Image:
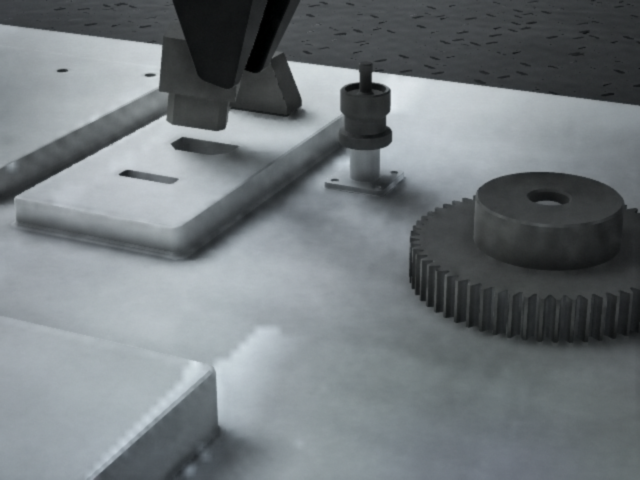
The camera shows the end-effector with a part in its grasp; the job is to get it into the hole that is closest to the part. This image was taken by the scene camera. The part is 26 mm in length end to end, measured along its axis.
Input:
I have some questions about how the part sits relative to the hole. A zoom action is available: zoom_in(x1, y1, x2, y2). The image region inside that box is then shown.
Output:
zoom_in(140, 20, 300, 180)
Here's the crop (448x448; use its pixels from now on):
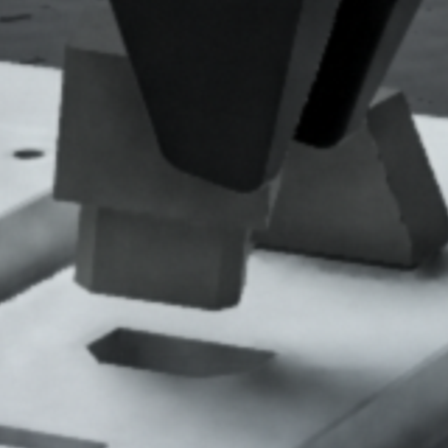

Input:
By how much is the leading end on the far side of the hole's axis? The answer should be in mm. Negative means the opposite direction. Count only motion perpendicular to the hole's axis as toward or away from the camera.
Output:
1.3

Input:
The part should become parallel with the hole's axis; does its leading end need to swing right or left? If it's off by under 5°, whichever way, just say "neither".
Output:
right

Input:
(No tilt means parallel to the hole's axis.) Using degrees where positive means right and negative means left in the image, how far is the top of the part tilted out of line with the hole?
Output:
7°

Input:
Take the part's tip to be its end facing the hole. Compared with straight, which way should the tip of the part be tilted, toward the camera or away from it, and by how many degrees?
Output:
Toward the camera, 6°

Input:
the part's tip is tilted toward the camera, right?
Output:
no

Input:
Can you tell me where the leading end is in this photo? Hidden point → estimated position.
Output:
(158, 286)

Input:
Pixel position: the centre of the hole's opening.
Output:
(173, 354)

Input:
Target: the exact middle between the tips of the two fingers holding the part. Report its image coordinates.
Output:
(254, 149)

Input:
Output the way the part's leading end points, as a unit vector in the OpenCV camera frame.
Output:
[-0.13, 0.87, 0.47]

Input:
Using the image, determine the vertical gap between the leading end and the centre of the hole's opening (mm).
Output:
6.8

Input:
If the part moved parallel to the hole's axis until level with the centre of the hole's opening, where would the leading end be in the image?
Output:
(161, 350)

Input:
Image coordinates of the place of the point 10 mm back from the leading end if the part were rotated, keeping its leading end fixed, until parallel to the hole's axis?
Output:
(154, 189)
